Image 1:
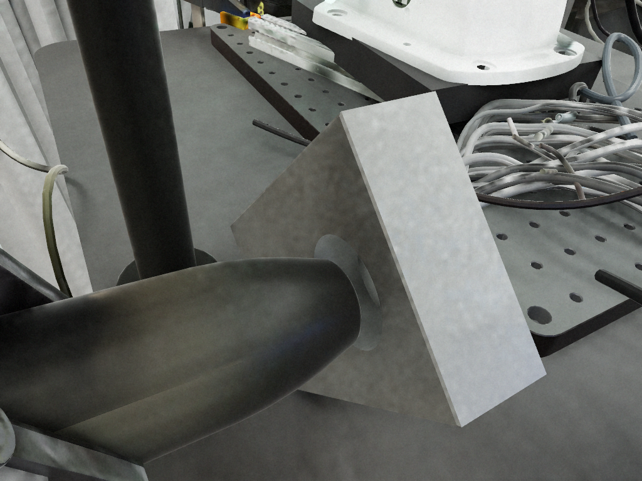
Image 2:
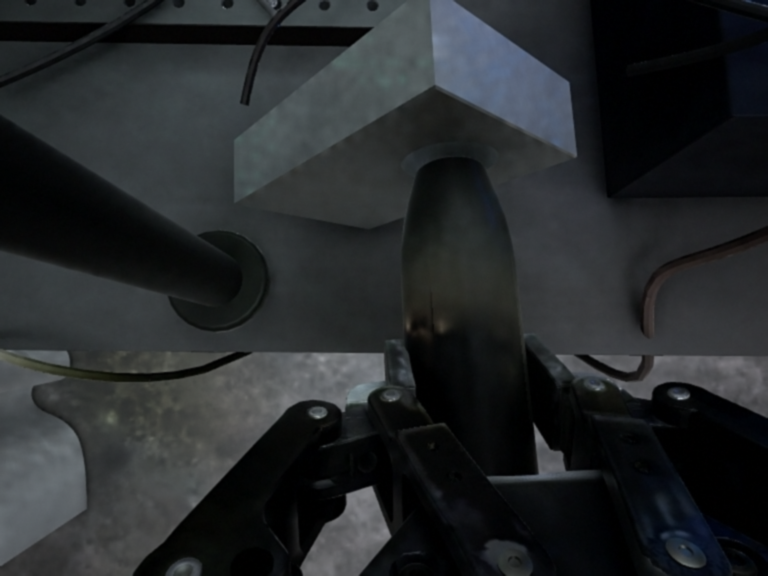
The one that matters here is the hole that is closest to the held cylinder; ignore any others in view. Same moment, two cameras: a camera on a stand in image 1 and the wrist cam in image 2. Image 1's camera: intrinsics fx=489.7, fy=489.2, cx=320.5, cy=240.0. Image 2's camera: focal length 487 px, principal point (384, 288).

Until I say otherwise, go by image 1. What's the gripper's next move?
Tilt the held cylinder's rear end 3 deg down in the image and 4 deg away from the camera, pivoting on its leading end. Move the held cylinder 1 mm up in the image and 1 mm toward the camera. Then push it straight in.
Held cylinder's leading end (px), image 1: (338, 301)
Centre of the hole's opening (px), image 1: (344, 292)
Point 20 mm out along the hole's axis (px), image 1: (281, 318)
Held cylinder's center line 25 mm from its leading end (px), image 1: (256, 329)
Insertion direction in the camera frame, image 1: [0.85, -0.29, 0.43]
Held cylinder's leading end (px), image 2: (449, 170)
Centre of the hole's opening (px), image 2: (449, 162)
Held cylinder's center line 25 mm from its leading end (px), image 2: (454, 236)
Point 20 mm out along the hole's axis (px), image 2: (452, 217)
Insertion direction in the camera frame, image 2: [-0.05, -0.99, 0.14]
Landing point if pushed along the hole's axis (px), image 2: (449, 164)
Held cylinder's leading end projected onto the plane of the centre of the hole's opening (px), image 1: (344, 298)
